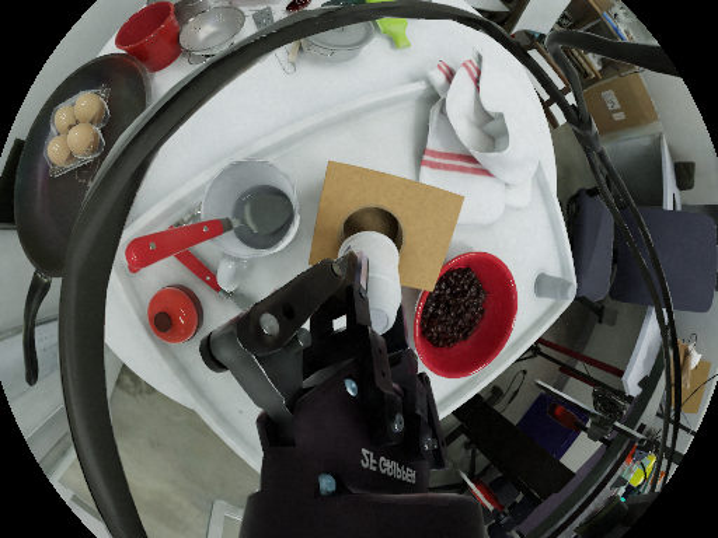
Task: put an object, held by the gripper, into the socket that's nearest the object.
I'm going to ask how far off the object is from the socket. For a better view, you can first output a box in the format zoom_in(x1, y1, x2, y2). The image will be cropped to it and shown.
zoom_in(270, 190, 440, 360)
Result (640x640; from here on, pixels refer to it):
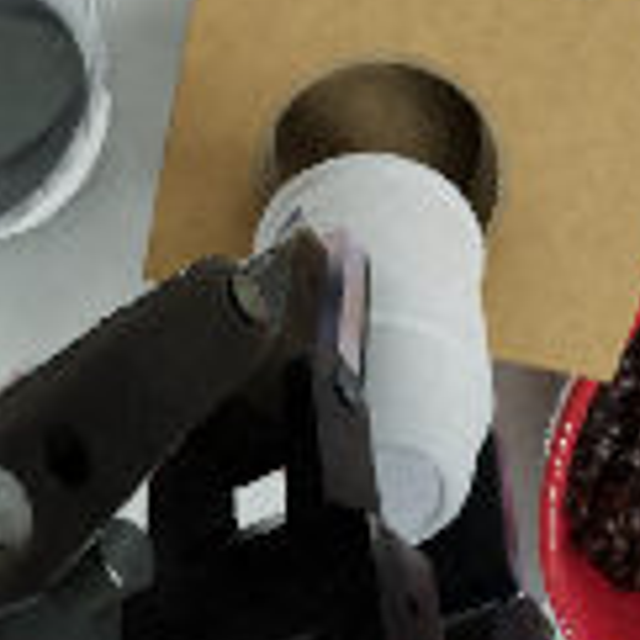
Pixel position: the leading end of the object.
[368, 257]
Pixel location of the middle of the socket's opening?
[381, 179]
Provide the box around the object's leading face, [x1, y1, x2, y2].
[255, 151, 482, 351]
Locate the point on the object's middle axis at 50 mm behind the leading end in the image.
[375, 404]
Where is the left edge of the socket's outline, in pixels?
[263, 186]
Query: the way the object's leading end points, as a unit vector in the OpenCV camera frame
[0.01, -0.51, 0.86]
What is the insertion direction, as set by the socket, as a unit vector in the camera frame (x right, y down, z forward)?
[0.02, -0.38, 0.93]
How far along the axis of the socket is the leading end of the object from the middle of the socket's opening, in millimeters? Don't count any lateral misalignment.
Hard to tell from this far: roughly 3 to 25 mm. A closer look would settle it.
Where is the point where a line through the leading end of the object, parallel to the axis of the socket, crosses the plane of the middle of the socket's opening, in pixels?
[368, 244]
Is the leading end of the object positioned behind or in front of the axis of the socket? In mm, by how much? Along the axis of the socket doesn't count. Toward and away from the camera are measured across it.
Behind, 14 mm
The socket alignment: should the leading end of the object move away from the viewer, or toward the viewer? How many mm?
Toward, 14 mm
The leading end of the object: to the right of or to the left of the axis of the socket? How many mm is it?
Left, 4 mm
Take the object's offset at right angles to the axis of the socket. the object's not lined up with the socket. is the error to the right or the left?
to the left
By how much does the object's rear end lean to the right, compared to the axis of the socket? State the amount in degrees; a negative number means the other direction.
0
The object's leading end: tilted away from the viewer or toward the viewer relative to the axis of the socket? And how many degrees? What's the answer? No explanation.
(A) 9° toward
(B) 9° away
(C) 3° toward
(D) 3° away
A
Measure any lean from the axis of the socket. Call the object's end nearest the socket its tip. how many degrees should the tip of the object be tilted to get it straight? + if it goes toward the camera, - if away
-9°
